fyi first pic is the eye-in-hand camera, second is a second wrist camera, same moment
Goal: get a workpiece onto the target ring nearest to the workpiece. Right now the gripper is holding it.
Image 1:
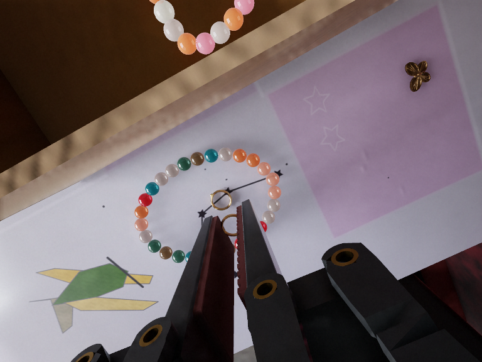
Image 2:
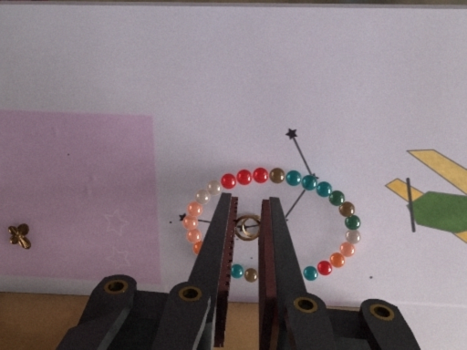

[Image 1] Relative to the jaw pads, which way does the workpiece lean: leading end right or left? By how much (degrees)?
Can't tell exactly from this view: probably between 36° left and 16° right. I'd look again from closer, or from another side.
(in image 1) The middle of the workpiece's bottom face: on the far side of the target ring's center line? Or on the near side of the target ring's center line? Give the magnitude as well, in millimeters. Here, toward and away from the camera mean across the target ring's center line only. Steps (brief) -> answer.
Image 1: leading end at (233, 223), target ring at (220, 200)
Image 2: leading end at (246, 227), target ring at (254, 228)
Let g be the gap along the axis, d the offset away from image 1's camera, and s the offset to the right in image 1
s ≈ 8.2 mm
In image 1 it looks 11.0 mm out along the axis: 0.32 g + 0.94 d - 0.08 s = 11.0
In image 2 it looks -0.3 mm out along the axis: 0.48 g - 0.73 d - 0.49 s = -0.3
Solving: g = 17.5 mm, d = 6.4 mm
Answer: far side, 6.4 mm
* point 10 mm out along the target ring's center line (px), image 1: (219, 206)
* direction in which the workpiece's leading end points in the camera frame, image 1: [-0.04, -0.30, 0.95]
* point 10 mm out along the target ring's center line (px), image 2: (253, 237)
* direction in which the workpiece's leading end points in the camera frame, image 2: [0.05, -0.30, 0.95]
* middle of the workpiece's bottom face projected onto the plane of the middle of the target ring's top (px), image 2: (248, 210)
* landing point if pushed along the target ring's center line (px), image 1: (233, 211)
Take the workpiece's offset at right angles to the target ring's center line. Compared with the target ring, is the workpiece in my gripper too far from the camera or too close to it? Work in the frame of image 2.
It's too close to the camera.
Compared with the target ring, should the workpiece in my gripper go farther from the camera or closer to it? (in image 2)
It should go farther from the camera.
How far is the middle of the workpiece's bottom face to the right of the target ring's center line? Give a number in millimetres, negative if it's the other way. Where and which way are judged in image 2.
-3.5
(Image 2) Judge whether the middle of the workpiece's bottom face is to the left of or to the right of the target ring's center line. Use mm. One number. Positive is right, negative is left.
-3.5
